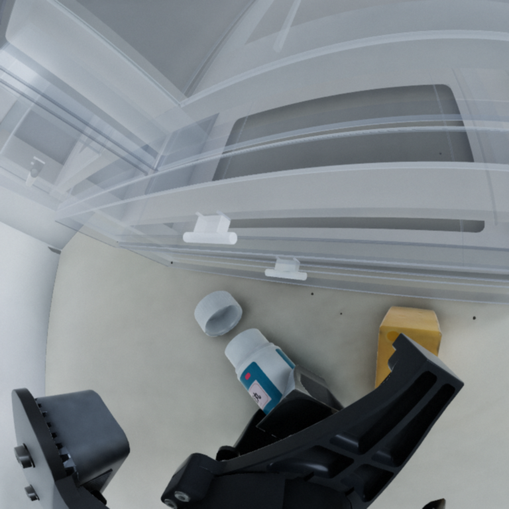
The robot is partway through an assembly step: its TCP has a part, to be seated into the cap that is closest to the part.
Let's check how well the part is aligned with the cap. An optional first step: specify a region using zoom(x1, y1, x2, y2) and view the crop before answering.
zoom(140, 280, 300, 440)
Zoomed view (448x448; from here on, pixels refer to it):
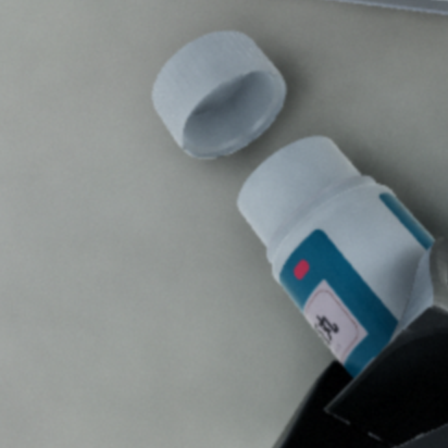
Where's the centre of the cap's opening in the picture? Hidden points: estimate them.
(234, 116)
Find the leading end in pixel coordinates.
(287, 177)
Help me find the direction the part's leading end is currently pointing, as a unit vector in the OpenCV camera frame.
[-0.57, -0.52, 0.63]
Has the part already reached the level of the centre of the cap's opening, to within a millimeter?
No
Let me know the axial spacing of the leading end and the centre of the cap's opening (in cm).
2.6 cm
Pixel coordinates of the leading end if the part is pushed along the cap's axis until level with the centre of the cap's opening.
(236, 111)
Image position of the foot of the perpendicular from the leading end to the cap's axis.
(285, 182)
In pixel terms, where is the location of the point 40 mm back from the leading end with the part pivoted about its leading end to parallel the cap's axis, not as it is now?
(380, 291)
